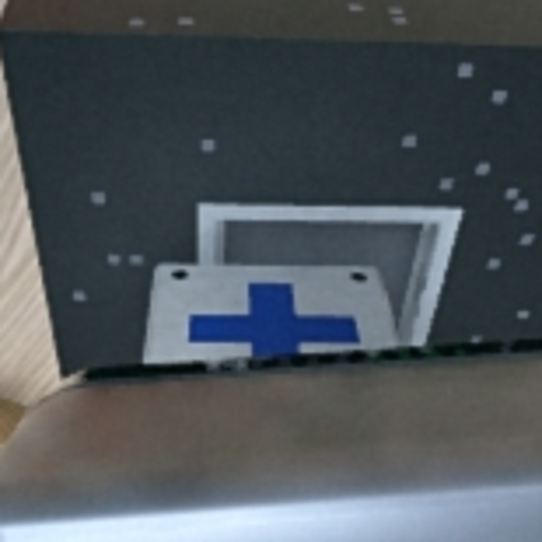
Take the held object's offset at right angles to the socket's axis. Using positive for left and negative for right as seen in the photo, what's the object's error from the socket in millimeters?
+13.8 mm

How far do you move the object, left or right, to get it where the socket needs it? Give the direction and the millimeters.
13.8 mm right

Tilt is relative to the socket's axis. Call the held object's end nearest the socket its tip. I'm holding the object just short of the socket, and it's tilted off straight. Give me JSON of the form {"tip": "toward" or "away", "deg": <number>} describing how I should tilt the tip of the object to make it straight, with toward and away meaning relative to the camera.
{"tip": "toward", "deg": 7}
